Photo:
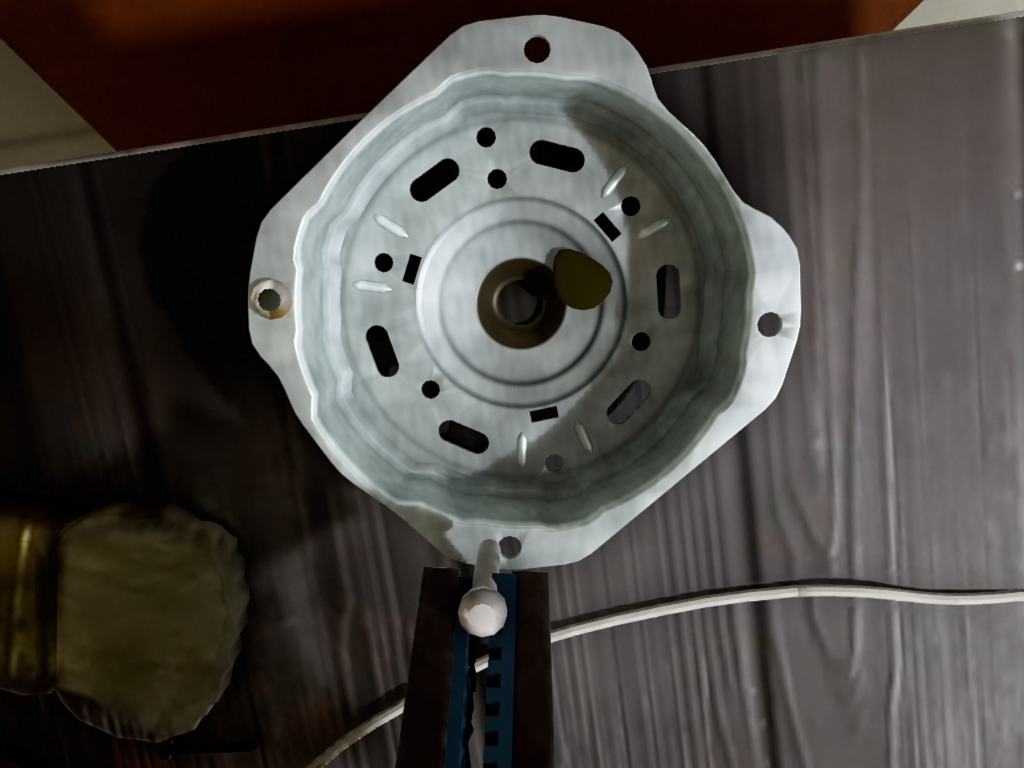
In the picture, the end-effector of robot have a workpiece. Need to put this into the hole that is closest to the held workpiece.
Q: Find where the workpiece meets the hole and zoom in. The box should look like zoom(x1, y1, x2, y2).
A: zoom(400, 480, 560, 640)
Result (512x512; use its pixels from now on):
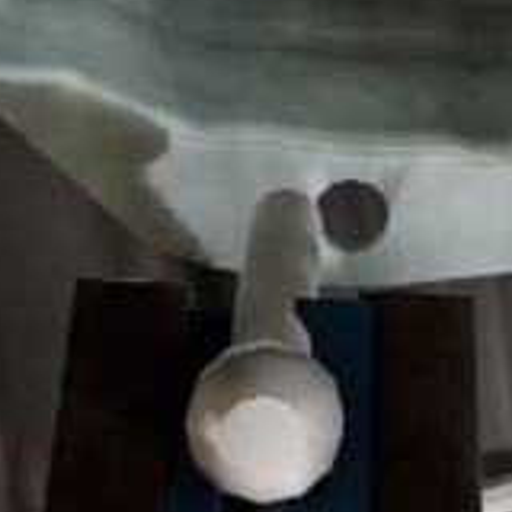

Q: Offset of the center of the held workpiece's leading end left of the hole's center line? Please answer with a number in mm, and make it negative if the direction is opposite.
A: 4

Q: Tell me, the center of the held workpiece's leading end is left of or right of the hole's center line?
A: Left

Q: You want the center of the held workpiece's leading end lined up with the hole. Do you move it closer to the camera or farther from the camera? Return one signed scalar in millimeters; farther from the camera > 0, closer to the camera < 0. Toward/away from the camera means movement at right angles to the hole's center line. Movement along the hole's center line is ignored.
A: 3
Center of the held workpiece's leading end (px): [285, 219]
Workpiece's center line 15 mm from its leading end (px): [274, 327]
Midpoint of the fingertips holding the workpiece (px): [276, 393]
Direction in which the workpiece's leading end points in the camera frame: [0.01, -0.16, 0.99]
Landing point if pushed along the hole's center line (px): [289, 168]
